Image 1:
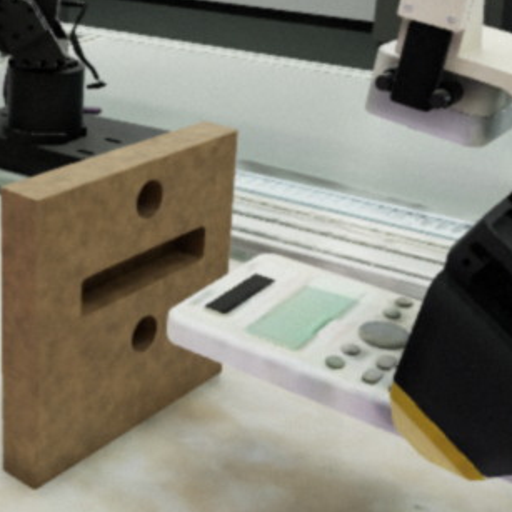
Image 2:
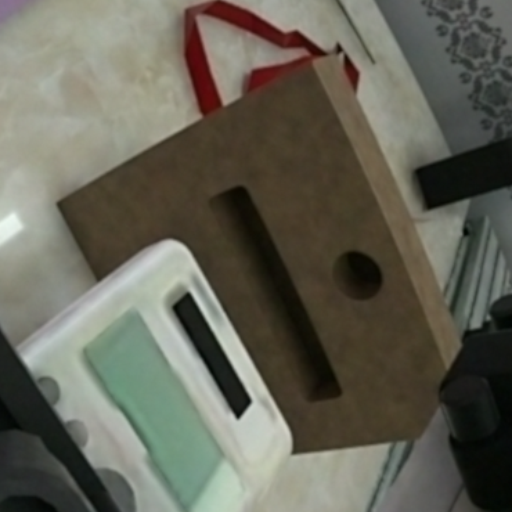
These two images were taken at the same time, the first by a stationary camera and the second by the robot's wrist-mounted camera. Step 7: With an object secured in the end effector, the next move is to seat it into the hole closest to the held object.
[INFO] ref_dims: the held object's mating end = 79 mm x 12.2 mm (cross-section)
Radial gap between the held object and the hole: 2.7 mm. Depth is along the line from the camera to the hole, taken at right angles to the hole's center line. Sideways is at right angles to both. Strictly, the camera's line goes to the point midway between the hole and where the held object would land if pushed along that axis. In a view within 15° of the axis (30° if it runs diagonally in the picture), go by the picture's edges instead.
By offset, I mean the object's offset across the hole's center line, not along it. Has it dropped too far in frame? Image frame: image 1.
No
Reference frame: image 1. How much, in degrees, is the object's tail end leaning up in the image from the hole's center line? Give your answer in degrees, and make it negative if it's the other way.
1
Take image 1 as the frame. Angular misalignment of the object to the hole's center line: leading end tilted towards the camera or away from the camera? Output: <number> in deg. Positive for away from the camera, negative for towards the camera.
-3
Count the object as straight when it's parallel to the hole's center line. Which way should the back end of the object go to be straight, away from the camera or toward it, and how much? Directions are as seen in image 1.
Toward the camera, 3 degrees.
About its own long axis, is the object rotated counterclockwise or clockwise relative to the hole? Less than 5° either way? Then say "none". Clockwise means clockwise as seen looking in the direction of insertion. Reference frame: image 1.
none
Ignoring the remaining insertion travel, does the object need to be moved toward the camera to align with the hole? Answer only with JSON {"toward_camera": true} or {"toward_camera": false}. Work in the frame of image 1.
{"toward_camera": false}
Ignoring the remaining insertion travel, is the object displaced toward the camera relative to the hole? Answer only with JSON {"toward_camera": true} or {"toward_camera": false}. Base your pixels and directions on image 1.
{"toward_camera": true}
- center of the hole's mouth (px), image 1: (147, 268)
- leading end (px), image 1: (215, 291)
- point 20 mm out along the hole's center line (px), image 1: (183, 282)
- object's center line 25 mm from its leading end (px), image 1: (268, 310)
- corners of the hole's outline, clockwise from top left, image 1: (81, 279), (205, 224), (203, 258), (80, 318)
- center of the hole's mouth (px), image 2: (278, 299)
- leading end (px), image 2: (230, 346)
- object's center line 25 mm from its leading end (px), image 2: (188, 393)
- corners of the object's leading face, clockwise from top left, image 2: (158, 250), (185, 238), (296, 437), (268, 440)
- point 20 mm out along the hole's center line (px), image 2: (251, 324)
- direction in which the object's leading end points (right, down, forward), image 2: [0.52, -0.52, 0.68]
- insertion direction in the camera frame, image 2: [0.54, -0.47, 0.70]
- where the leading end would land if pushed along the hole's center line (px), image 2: (282, 296)
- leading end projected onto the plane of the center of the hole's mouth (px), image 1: (146, 264)
